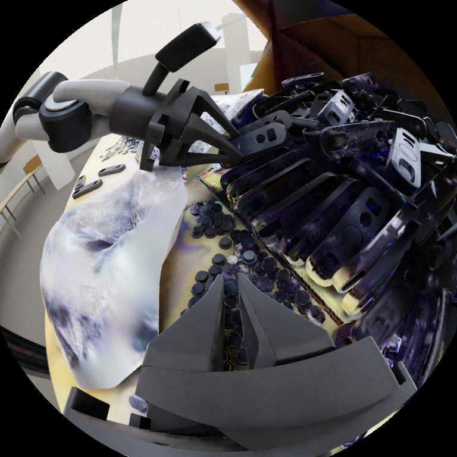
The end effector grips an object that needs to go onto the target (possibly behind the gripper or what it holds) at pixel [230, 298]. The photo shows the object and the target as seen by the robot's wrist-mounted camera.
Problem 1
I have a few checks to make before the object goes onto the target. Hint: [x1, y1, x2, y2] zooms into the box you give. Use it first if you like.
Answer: [180, 240, 280, 340]
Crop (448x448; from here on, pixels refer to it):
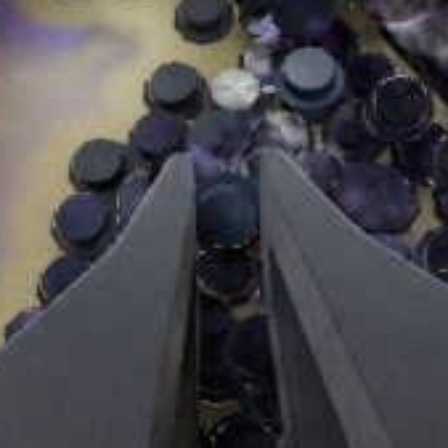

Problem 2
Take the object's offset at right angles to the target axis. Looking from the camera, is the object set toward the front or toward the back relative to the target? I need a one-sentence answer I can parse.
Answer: It is set toward the back.

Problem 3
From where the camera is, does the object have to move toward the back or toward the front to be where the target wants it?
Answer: front

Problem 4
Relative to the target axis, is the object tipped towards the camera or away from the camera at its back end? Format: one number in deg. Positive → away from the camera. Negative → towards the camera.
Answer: -36.8

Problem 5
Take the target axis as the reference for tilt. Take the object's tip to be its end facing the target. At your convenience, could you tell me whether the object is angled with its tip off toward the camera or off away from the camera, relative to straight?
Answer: Away
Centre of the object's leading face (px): x=226, y=212
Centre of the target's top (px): x=224, y=265
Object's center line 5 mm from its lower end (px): x=228, y=219
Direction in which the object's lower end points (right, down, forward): [-0.03, 0.12, 0.99]
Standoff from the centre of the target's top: 7 mm
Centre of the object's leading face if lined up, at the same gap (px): x=221, y=251
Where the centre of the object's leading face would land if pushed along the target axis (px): x=229, y=227
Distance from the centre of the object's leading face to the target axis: 7 mm
